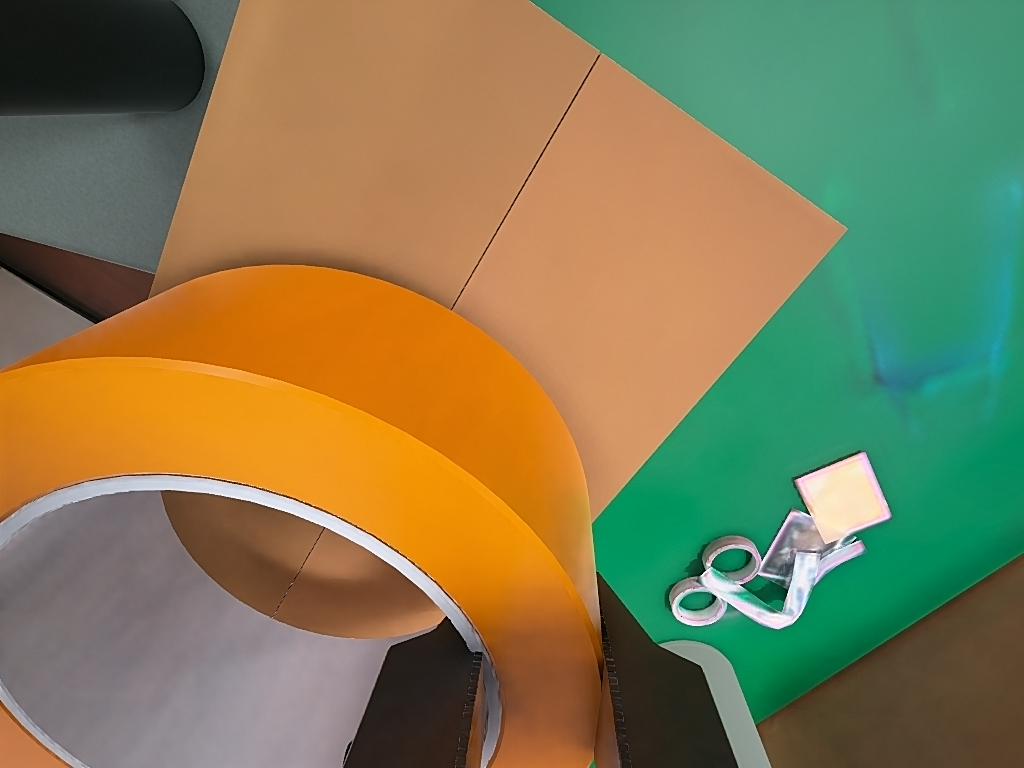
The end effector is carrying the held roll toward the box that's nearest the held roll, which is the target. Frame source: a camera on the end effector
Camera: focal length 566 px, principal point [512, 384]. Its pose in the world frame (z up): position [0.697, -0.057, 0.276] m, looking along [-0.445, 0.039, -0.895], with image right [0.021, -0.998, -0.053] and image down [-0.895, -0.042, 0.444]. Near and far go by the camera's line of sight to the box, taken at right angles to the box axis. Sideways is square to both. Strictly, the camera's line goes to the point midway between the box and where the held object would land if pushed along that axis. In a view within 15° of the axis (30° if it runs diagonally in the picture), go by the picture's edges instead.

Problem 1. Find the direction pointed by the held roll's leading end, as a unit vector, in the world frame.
[-0.01, -0.01, -1.00]

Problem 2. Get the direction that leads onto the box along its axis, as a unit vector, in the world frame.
[0.00, 0.00, -1.00]

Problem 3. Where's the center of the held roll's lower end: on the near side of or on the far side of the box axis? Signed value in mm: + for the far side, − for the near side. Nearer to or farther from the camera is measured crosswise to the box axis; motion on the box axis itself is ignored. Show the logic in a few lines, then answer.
Leading end at [333, 515], box at [355, 474]
Gap along the axis ≈ 24.4 mm
Pushed straight on, it lands at [365, 453]
Its miss has a component of 22.6 px to the near side
Scale that way ≈ 3.1 px/mm
Offset = 22.6 / 3.1 = 7.3 mm
Final answer: -7.3

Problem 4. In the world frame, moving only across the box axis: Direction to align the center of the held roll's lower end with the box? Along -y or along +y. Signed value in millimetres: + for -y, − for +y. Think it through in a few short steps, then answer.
Move right ≈ 0.2 mm, along [-0.46, -0.89, 0.00]
Move to the far side ≈ 7.3 mm, along [-0.89, 0.46, 0.00]
y: 0.2 × -0.89 + 7.3 × 0.46 = 3.2 mm
Final answer: -3.2

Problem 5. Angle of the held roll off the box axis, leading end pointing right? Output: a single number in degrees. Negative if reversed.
1

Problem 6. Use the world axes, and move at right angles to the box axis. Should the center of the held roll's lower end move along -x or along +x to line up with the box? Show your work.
Move right ≈ 0.2 mm, along [-0.46, -0.89, 0.00]
Move to the far side ≈ 7.3 mm, along [-0.89, 0.46, 0.00]
x: 0.2 × -0.46 + 7.3 × -0.89 = -6.6 mm
Final answer: -x
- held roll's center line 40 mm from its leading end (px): [244, 682]
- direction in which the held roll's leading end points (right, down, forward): [0.06, -0.44, 0.90]
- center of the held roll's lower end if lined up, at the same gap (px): [322, 538]
